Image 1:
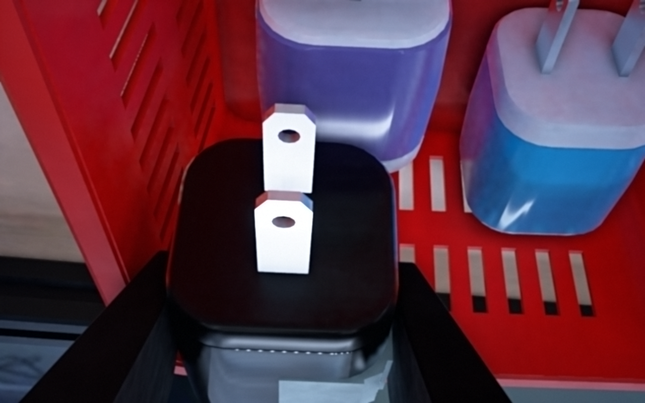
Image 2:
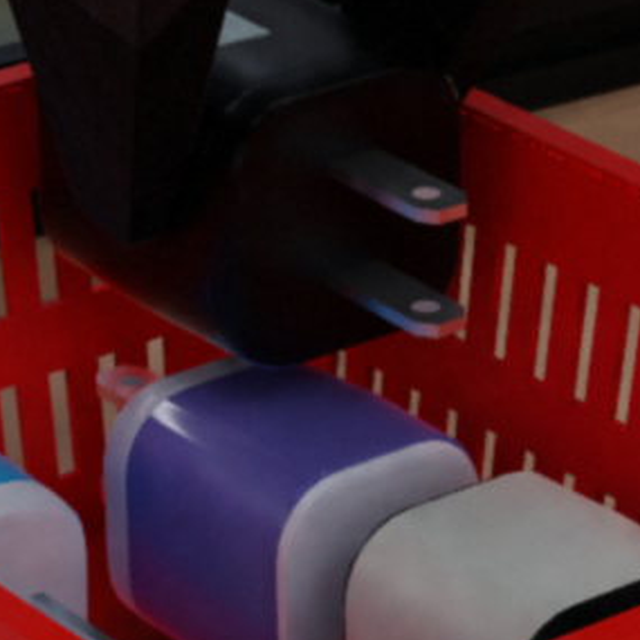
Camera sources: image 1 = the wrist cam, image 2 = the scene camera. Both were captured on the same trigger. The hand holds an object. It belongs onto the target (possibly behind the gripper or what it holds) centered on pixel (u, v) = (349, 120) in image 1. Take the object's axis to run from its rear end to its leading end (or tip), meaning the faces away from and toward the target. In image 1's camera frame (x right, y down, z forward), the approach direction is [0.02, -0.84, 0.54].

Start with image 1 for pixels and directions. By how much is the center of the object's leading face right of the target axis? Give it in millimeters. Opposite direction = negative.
-9
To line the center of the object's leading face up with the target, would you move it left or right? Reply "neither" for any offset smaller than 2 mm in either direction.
right
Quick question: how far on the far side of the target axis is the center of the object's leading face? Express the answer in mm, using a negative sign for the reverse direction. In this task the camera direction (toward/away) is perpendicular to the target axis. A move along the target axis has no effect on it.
18
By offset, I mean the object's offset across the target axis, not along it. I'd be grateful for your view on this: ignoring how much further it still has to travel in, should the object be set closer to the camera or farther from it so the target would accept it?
closer
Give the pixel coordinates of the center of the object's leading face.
[290, 202]
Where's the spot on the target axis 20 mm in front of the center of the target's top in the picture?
[349, 235]
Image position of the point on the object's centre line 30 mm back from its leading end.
[280, 373]
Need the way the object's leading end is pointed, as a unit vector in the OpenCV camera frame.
[0.02, -0.83, 0.56]
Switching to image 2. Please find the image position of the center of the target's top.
[288, 404]
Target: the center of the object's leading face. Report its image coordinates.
[247, 298]
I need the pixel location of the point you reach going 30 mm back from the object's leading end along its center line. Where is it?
[244, 41]
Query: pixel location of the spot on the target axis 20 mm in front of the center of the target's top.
[285, 229]
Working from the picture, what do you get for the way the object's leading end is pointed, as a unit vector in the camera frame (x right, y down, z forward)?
[0.00, 0.91, 0.41]
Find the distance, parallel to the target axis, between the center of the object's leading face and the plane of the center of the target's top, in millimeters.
3 mm
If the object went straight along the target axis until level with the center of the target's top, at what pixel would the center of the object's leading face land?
[247, 324]
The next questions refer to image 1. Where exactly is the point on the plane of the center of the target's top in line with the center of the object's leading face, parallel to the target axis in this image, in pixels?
[290, 187]
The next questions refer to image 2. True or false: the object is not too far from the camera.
False
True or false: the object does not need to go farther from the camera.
True
